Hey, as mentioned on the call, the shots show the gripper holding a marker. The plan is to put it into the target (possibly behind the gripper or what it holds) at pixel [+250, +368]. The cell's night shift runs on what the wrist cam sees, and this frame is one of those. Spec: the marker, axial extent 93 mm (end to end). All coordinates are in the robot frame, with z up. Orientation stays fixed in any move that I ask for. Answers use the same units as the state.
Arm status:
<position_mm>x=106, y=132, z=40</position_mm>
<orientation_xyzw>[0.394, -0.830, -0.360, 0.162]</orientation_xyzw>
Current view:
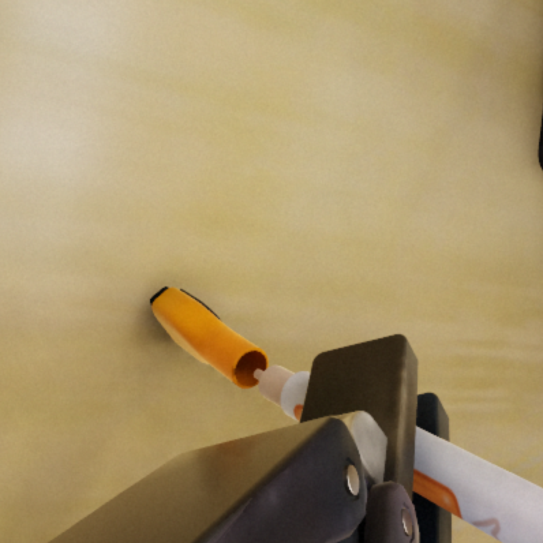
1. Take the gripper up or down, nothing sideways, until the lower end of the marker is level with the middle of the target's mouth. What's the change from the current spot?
x=0, y=0, z=-2
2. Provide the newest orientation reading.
[0.394, -0.830, -0.360, 0.162]
